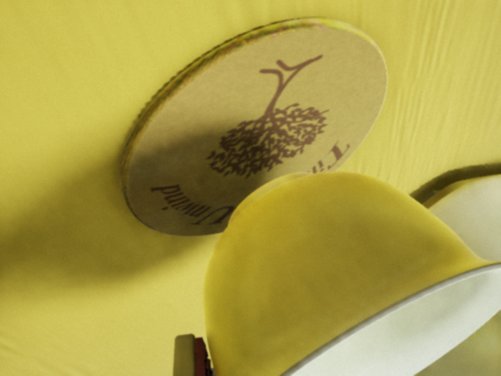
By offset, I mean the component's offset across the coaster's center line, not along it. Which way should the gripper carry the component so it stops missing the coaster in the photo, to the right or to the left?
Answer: It should carry it to the right.
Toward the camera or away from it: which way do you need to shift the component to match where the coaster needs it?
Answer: Away
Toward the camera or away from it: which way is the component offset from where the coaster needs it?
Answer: Toward
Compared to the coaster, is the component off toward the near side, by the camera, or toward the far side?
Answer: Toward the near side, 5 mm.
